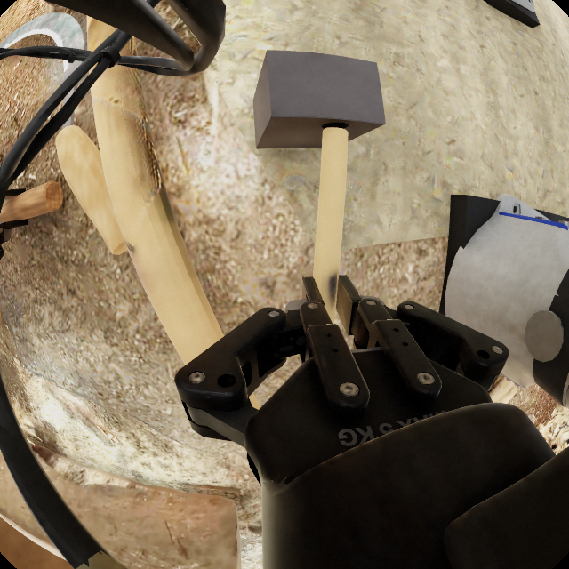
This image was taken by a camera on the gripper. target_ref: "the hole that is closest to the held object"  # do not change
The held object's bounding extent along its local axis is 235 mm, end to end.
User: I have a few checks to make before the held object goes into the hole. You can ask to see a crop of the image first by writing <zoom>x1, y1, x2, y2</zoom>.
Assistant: <zoom>270, 120, 400, 250</zoom>
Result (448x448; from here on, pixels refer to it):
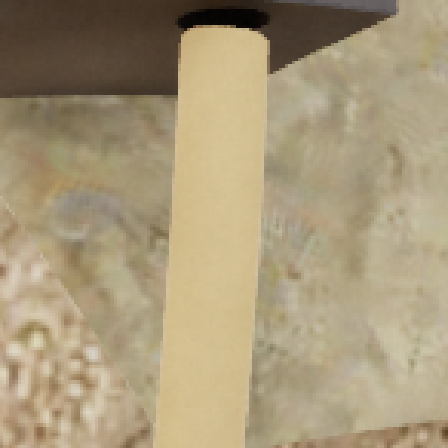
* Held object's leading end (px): (224, 31)
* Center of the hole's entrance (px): (223, 20)
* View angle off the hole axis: 74°
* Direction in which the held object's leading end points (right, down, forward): [-0.01, -0.92, -0.39]
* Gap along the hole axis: 2.9 mm
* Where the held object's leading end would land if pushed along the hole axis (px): (222, 14)
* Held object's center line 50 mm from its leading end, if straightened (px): (244, 334)
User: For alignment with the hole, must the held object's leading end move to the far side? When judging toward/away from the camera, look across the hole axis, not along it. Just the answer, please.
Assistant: Yes
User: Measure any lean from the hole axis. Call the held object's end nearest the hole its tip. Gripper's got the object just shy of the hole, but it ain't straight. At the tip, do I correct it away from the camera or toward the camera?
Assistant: Away
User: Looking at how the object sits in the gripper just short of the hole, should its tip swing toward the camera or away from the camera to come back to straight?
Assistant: Its tip should swing 5° away from the camera.
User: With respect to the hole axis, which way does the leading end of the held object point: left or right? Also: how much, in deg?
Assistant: Right, 5°
